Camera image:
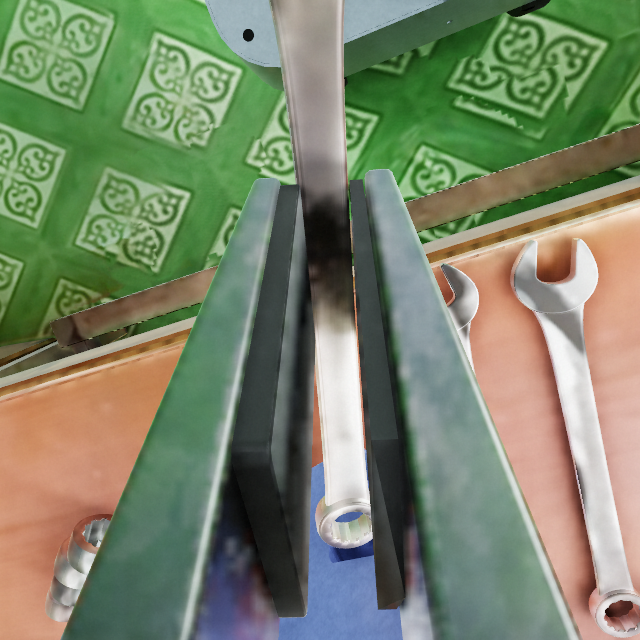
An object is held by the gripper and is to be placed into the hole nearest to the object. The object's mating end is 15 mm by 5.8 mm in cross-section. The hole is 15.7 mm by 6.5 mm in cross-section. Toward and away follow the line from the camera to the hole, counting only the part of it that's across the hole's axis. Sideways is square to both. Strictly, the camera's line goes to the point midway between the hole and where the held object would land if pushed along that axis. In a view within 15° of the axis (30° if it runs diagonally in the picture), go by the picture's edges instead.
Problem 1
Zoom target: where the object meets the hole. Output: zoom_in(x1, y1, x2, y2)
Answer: zoom_in(130, 290, 480, 640)
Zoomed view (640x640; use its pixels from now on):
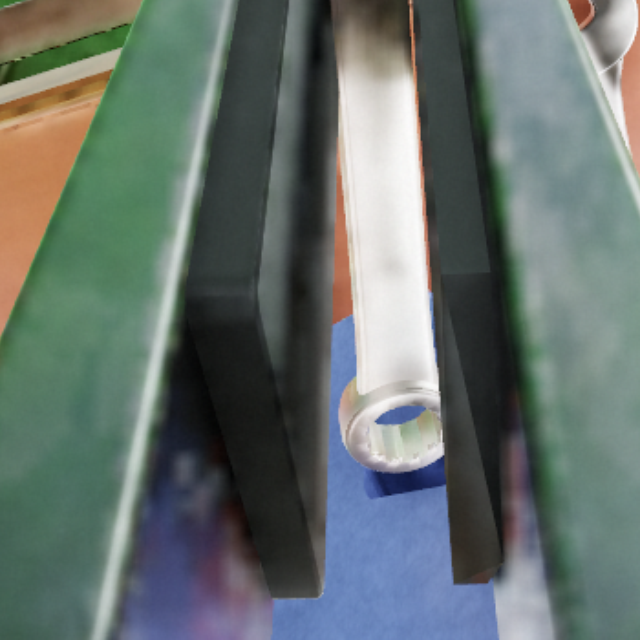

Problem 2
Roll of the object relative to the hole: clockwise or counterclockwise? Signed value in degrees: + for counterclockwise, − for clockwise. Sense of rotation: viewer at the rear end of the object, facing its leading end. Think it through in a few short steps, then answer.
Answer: Across its leading end, its midline runs from x=369, y=463 to x=438, y=450
Matched to the hole, that would run from x=368, y=458 to x=439, y=455
So it's rolled about 9° counterclockwise
So: 9

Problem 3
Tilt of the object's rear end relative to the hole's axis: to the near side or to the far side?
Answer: far side

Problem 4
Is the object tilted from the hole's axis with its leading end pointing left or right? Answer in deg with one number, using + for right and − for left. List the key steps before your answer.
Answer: Leading end at x=403, y=456
50 mm back along its center line: x=374, y=125
If it were straight, that would be at x=264, y=178
The difference has a component of 123.2 px right
At about 10.01 px/mm, that's 123.2 / 10.01 = 12.3 mm
Its rear end leans asin(12.3 / 50) = 14° that way, so its leading end points left
So: -14

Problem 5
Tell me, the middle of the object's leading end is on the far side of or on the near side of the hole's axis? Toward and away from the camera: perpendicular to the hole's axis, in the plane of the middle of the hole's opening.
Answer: near side

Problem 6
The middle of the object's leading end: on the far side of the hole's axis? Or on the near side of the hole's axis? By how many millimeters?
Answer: 3.9 mm to the near side
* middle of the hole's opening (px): x=418, y=467
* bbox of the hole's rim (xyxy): [363, 434, 478, 500]
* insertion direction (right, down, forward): [0.31, 0.78, 0.55]
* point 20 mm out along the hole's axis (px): x=376, y=380
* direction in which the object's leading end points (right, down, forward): [0.09, 0.88, 0.47]
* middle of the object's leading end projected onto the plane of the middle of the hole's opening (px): x=423, y=495
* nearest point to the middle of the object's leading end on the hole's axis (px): x=400, y=428
